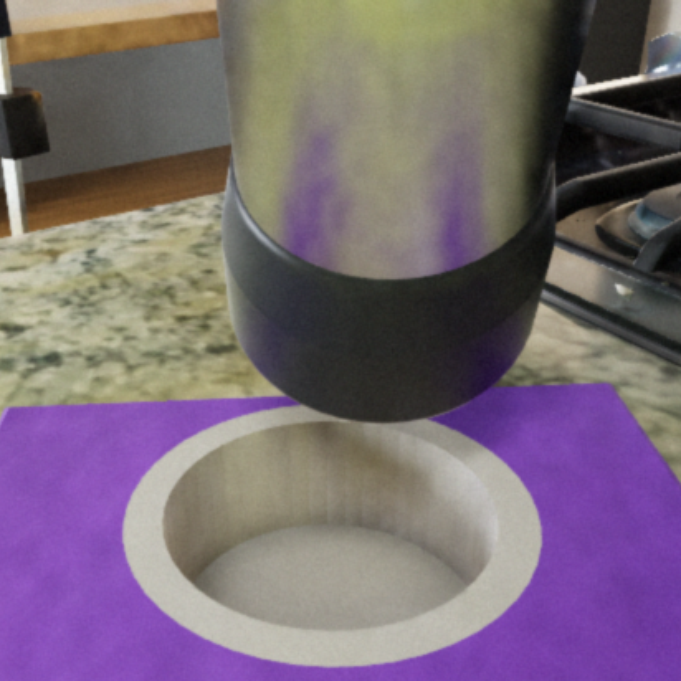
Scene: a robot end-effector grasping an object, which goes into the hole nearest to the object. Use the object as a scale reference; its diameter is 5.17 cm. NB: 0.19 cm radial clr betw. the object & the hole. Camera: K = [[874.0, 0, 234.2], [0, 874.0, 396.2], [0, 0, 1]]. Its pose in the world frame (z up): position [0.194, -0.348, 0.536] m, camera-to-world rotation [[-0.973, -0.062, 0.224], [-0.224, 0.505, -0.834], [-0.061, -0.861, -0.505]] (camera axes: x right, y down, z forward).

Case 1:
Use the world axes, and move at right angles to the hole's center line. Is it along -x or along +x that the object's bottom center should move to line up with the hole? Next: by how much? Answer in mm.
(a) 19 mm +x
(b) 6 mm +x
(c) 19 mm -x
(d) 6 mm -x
b
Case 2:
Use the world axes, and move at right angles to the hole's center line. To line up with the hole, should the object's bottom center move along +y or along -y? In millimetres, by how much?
+y, 23 mm
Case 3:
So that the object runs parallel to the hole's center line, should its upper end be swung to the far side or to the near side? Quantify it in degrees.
far side, 31.6°
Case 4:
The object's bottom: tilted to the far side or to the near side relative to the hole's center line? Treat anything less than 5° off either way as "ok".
far side
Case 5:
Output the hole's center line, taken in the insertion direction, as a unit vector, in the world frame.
[0.00, 0.00, -1.00]
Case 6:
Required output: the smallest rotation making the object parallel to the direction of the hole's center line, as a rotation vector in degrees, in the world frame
[31, 4, 0]
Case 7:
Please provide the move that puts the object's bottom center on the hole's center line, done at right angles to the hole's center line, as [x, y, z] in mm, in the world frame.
[6.0, 23.3, 0.0]
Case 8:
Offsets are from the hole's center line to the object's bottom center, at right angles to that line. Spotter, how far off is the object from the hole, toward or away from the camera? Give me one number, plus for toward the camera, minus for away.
-23 mm
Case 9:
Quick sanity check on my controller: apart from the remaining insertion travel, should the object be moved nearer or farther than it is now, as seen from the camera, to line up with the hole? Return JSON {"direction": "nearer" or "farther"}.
{"direction": "nearer"}
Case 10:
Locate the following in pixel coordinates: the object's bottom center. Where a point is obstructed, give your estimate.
(378, 293)
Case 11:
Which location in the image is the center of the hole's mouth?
(326, 509)
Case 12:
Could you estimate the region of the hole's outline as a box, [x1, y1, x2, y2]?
[162, 421, 498, 630]
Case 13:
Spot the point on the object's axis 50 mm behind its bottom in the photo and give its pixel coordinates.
(395, 59)
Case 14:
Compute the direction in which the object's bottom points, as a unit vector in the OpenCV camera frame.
[0.10, 0.47, 0.88]
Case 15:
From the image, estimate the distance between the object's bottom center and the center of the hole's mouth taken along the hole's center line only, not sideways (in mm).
30 mm
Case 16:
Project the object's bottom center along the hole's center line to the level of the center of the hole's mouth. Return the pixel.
(375, 436)
